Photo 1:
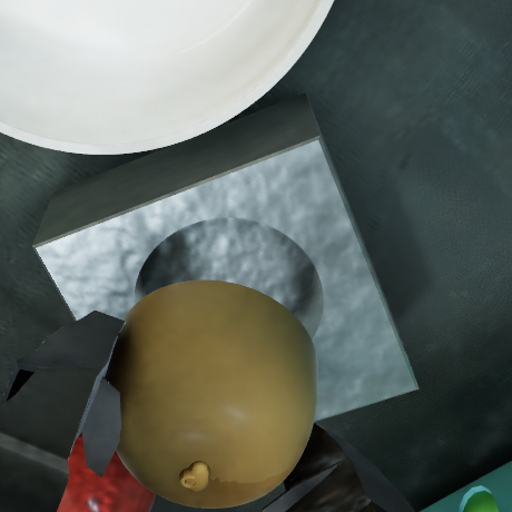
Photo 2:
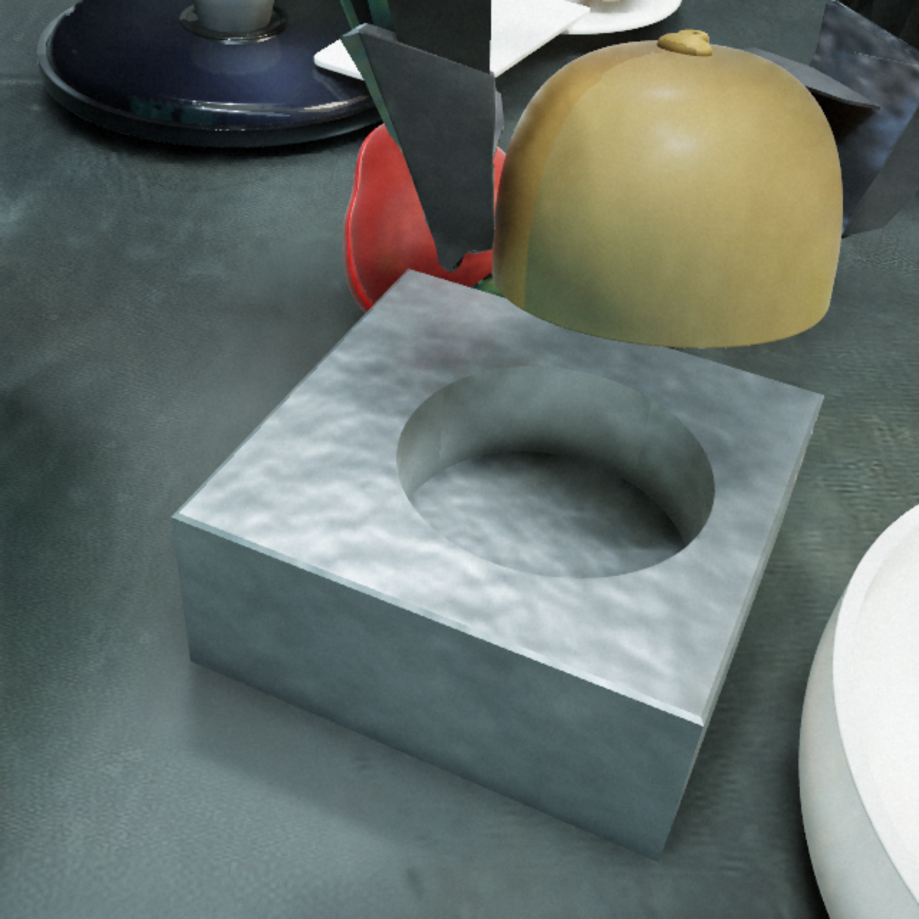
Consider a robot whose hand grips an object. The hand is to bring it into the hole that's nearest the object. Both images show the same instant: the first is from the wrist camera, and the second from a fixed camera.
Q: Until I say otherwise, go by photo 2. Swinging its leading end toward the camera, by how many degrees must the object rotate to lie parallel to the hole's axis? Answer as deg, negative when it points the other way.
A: -11
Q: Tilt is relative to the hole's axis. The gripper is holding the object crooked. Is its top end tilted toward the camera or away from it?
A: away
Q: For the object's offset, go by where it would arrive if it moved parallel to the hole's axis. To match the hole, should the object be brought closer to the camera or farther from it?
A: Farther
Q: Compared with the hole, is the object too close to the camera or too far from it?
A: Too close
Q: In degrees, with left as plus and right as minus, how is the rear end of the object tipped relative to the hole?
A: +4°
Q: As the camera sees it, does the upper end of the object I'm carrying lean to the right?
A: No
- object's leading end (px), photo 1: (213, 356)
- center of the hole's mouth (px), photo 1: (226, 304)
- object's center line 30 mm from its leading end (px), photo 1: (197, 467)
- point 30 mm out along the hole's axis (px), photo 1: (229, 372)
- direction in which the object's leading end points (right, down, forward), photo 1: [0.13, -0.56, 0.82]
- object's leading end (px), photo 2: (658, 285)
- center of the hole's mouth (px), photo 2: (556, 461)
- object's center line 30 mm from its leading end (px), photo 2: (684, 62)
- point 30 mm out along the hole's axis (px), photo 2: (580, 308)
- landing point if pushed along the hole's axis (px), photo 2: (617, 484)
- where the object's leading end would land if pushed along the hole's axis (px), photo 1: (212, 272)
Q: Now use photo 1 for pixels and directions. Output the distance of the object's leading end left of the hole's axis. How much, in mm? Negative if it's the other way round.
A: 3.5
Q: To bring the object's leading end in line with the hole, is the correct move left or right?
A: right
